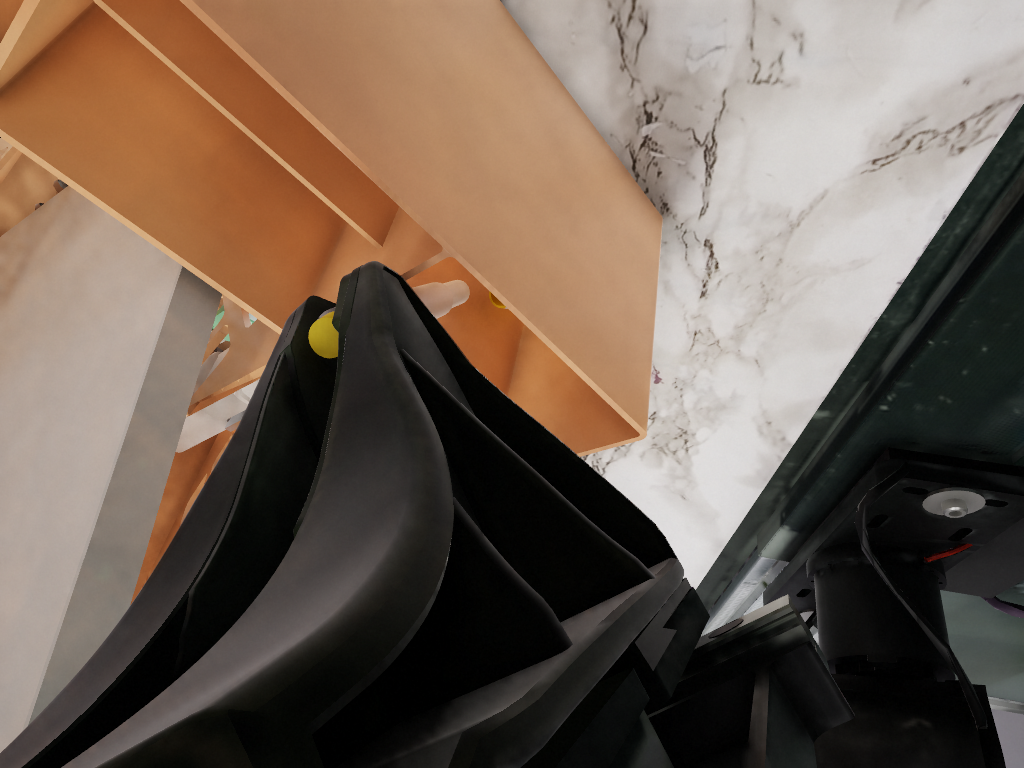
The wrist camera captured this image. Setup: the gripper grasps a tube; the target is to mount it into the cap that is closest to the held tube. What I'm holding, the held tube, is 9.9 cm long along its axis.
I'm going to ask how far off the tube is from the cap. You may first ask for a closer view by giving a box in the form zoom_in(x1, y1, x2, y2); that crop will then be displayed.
zoom_in(370, 210, 560, 400)
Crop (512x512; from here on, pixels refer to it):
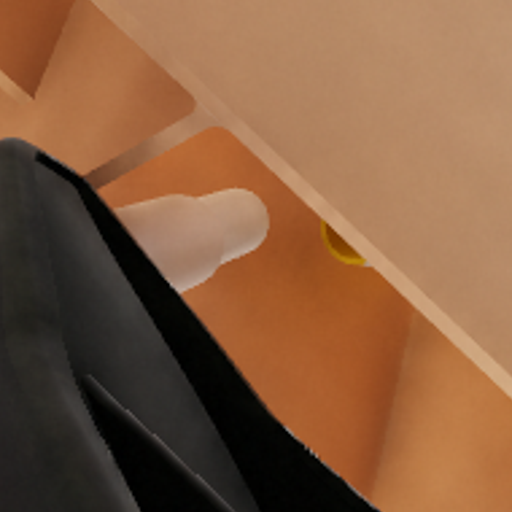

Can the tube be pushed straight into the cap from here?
Not yet. Tilt the tube's rear end 5 degrees up in the image and 16 degrees away from the camera, pivoting on its leading end. Shift the tube 0.5 mm down in the image and 3.3 mm toward the camera. Then slide it straight in.
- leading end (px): [236, 221]
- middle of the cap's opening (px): [354, 226]
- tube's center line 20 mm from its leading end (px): [193, 236]
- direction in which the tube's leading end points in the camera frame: [0.15, -0.21, 0.97]
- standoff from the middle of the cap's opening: 25.1 mm
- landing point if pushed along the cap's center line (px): [331, 221]
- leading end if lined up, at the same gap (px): [261, 225]
